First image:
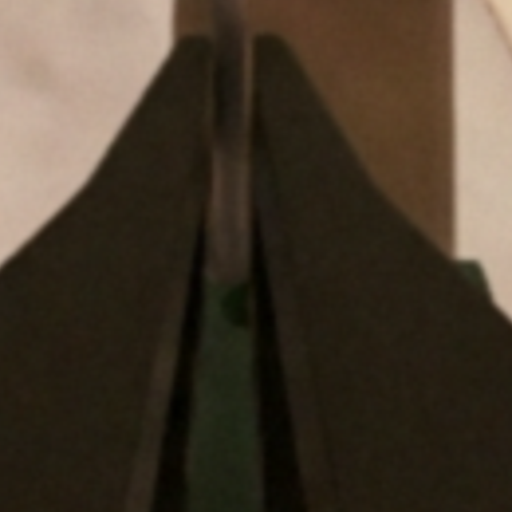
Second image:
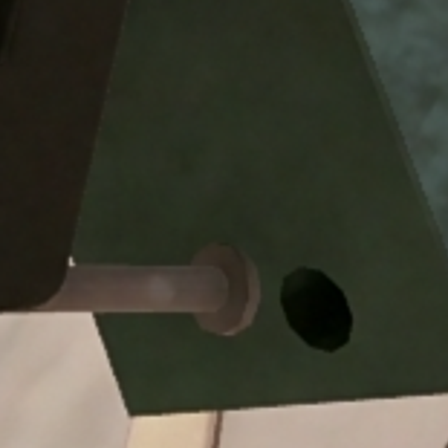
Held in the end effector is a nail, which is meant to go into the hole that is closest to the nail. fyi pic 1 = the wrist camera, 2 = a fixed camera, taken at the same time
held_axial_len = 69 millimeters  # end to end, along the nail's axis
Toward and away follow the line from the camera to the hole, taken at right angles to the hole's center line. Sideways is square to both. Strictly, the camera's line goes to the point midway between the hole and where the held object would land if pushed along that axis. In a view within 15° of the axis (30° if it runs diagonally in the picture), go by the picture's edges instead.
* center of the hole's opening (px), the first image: (251, 306)
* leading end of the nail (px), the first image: (229, 256)
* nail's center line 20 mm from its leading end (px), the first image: (229, 144)
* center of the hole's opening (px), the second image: (315, 309)
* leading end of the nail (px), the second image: (227, 288)
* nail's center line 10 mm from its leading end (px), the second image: (130, 288)
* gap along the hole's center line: 11.5 mm
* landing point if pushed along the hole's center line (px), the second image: (318, 242)
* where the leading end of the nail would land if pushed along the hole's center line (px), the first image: (227, 341)
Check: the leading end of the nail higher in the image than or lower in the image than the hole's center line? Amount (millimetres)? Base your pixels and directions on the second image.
4.7 mm higher
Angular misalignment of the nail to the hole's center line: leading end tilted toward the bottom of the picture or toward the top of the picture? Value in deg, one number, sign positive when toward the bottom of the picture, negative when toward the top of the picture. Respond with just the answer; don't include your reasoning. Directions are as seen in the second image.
18
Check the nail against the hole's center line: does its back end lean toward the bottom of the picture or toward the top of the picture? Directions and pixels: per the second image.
up
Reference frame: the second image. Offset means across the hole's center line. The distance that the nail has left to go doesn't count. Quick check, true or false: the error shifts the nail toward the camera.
True
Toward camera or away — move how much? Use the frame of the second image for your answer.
4.2 mm away from the camera.
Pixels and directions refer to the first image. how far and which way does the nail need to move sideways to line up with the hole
2.7 mm right
